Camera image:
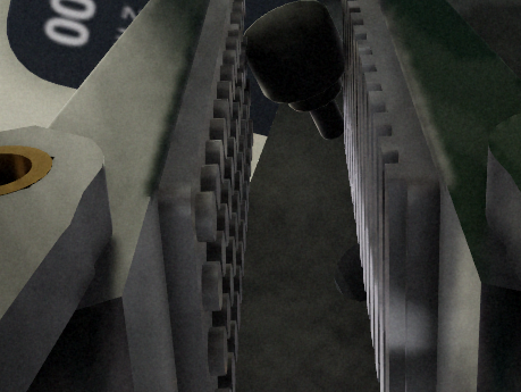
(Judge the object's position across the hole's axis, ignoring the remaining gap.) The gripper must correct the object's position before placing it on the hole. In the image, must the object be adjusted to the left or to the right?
To the left

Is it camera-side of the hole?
No.

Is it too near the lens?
No

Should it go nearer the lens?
Yes
